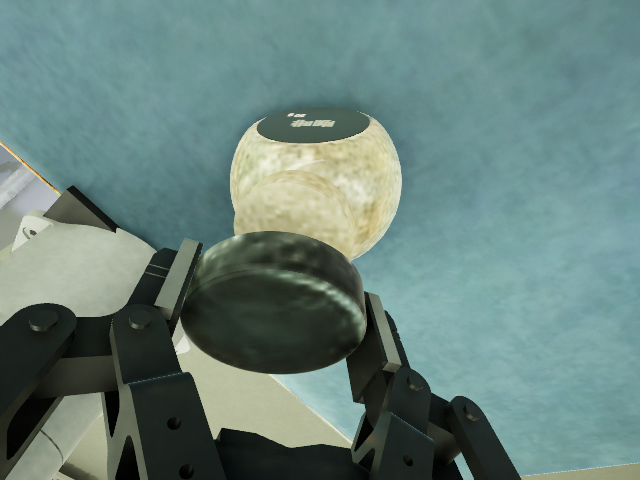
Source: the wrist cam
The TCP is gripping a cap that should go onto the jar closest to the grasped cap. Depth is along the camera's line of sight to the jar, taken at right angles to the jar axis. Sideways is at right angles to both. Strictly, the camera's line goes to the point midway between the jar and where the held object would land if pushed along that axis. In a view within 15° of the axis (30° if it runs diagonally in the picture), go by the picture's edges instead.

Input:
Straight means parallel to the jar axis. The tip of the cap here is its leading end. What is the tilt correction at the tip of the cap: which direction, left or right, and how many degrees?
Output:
Right, 12.7°

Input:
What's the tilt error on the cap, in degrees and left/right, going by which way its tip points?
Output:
12.7° left

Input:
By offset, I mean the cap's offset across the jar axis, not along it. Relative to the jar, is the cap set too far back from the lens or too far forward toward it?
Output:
Too far back from the lens, 3.2 mm.

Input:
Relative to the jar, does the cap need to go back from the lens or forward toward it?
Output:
Forward toward the lens, 3.2 mm.

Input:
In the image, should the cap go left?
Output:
Yes

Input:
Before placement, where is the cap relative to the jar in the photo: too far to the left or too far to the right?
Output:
It's too far to the right.

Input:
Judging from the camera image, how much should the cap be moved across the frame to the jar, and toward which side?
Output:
3.9 mm toward the left

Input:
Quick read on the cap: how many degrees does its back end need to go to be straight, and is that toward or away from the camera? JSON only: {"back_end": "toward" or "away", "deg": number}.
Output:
{"back_end": "toward", "deg": 3.9}

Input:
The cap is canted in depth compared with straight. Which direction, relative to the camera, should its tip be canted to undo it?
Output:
Away from the camera
